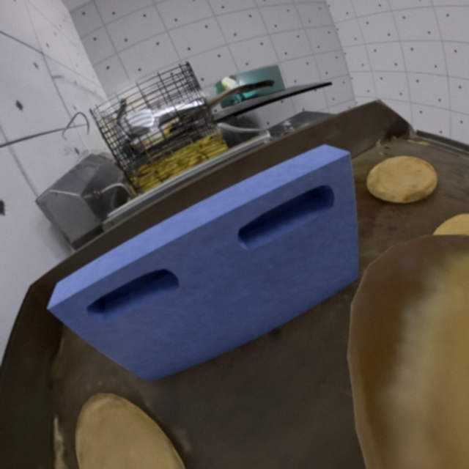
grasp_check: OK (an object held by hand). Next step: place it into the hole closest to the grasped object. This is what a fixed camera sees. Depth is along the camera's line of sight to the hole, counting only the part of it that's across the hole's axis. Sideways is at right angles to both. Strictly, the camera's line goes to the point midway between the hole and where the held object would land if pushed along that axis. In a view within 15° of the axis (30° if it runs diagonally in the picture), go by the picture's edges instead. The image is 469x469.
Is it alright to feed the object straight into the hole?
Not yet. Tilt the object's rear end 4.6 deg toward the bottom of the picture, pivoting on its leading end. Move the object 6.6 mm toward the bottom of the picture and 10.1 mm away from the viewer. Then guide it straight in.

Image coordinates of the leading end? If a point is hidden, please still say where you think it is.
[379, 261]

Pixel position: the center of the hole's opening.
[289, 216]

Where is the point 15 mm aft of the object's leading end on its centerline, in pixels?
[430, 297]

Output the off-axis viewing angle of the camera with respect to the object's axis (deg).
61.6

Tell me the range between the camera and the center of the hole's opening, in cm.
9.5 cm

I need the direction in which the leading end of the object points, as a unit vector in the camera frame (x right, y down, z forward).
[-0.32, -0.40, 0.86]

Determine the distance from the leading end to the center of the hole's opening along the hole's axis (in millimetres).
47.7

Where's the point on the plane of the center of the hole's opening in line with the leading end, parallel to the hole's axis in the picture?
[283, 189]

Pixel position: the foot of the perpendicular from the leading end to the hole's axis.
[373, 293]
